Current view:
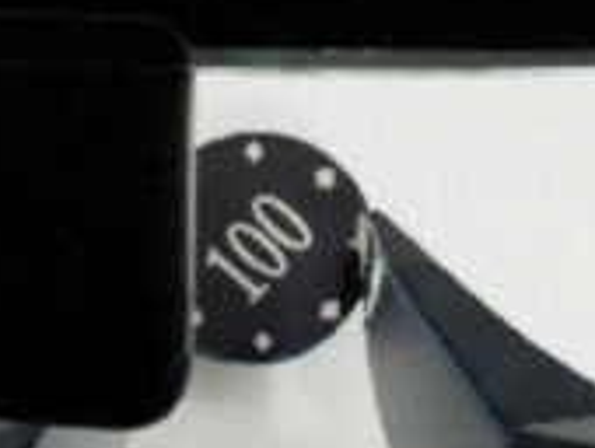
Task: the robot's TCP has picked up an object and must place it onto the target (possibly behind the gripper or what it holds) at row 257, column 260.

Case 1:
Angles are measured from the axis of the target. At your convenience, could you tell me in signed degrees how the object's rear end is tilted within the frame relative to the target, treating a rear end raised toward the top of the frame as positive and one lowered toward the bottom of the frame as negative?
-24°

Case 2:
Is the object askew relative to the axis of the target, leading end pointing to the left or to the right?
Right

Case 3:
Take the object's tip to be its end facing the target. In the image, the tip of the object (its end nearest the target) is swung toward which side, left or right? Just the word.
right

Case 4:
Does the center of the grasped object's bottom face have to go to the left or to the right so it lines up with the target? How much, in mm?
Right, 3.6 mm

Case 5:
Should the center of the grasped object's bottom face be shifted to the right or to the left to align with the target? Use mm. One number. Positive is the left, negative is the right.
-3.6

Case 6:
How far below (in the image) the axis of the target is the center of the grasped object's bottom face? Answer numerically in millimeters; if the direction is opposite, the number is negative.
-0.2

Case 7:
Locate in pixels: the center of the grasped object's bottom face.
(257, 245)

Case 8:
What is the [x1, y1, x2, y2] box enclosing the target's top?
[154, 156, 358, 363]

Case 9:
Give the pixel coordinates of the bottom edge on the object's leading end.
(255, 352)

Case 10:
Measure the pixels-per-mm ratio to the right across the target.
5.4

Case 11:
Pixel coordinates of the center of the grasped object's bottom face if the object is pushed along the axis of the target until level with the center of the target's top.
(241, 255)

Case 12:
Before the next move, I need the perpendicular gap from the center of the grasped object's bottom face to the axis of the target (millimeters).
3.6 mm
